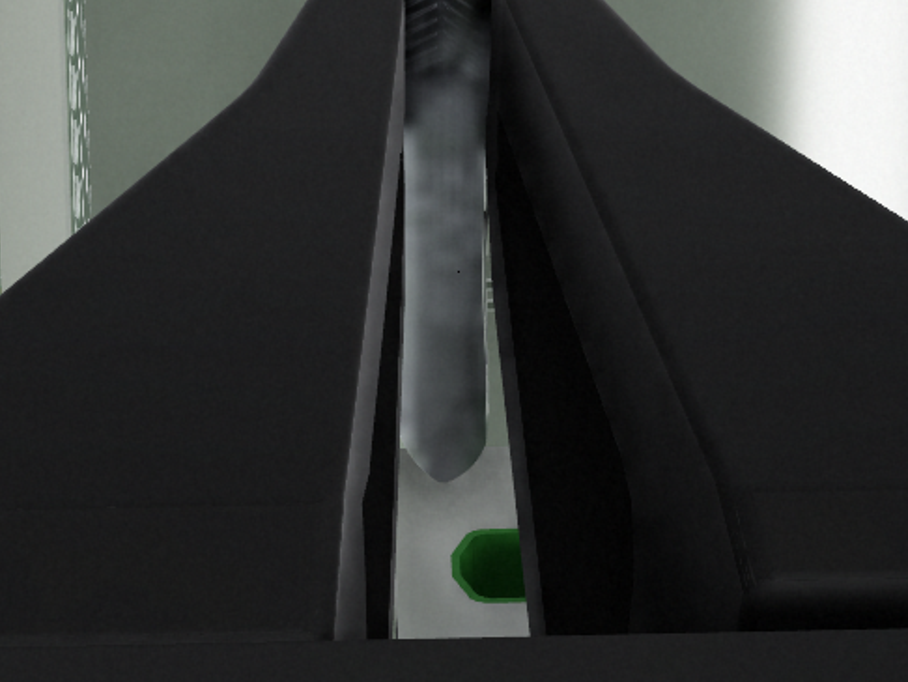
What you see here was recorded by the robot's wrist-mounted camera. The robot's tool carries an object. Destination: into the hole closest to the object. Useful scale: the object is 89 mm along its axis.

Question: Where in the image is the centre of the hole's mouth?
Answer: (518, 564)
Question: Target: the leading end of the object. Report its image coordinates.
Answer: (443, 475)
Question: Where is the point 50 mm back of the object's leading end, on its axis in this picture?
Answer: (445, 73)
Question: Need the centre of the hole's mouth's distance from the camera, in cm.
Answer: 17.8 cm
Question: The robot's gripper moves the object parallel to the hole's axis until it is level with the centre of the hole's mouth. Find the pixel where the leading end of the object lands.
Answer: (442, 514)
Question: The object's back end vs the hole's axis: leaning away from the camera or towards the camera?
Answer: Towards
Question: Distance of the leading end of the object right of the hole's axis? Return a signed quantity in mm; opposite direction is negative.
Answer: -7
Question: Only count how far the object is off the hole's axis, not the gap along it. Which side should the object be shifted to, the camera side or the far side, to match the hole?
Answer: The camera side, 5 mm.
